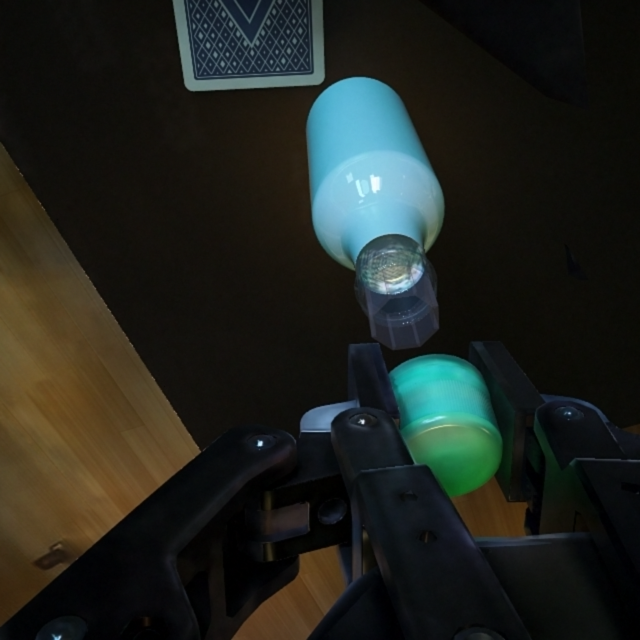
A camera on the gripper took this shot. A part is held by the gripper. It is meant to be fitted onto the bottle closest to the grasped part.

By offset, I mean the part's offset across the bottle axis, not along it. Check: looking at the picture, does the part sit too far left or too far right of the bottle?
Too far right

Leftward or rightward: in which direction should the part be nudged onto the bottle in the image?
Leftward

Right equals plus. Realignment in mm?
-1.9 mm

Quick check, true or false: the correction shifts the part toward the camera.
False

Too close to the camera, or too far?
Too close.

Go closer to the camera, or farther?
Farther.
